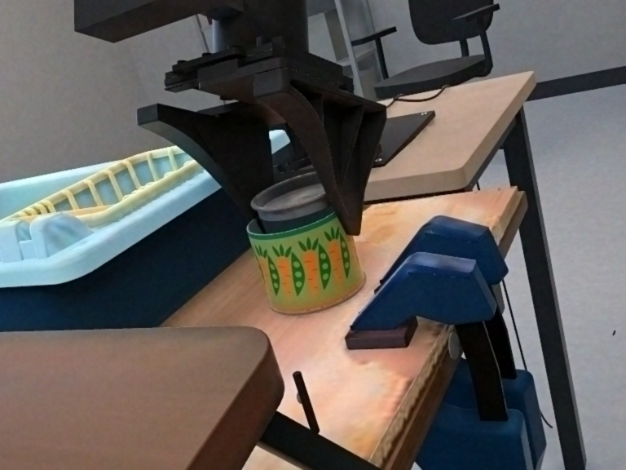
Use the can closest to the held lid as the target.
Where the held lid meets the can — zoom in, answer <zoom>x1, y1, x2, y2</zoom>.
<zoom>240, 100, 440, 300</zoom>
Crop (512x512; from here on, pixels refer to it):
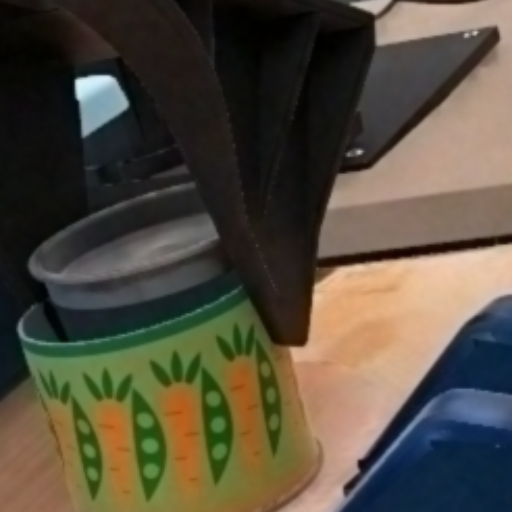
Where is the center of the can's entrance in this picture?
(140, 291)
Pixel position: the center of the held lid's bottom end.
(164, 260)
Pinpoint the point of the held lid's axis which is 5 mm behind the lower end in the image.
(158, 242)
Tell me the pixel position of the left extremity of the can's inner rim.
(21, 327)
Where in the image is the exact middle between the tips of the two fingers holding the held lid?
(183, 352)
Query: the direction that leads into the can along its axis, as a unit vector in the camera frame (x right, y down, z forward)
[0.27, 0.91, 0.31]
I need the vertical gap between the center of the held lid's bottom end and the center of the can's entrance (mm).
3.2 mm
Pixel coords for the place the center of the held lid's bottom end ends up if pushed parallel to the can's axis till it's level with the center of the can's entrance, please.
(167, 272)
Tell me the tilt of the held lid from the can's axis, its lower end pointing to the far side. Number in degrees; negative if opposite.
0.4
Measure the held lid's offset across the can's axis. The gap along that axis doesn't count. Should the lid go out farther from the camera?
No
